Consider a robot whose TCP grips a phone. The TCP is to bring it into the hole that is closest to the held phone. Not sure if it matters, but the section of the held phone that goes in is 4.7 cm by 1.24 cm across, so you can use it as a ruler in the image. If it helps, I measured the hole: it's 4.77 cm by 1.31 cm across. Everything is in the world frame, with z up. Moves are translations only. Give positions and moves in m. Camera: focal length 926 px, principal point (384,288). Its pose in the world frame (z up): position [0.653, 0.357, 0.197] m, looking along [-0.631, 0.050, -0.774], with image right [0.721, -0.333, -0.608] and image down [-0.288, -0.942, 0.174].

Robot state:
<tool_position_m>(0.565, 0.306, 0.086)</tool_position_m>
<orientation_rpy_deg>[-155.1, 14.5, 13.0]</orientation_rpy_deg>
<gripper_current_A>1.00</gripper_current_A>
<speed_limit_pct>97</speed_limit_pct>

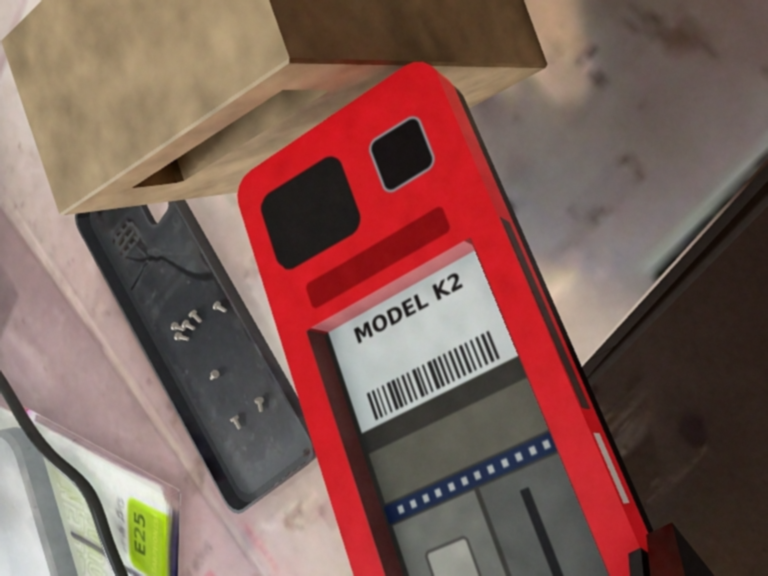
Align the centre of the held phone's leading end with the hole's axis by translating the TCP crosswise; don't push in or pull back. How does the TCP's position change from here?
(-0.018, 0.000, 0.013)
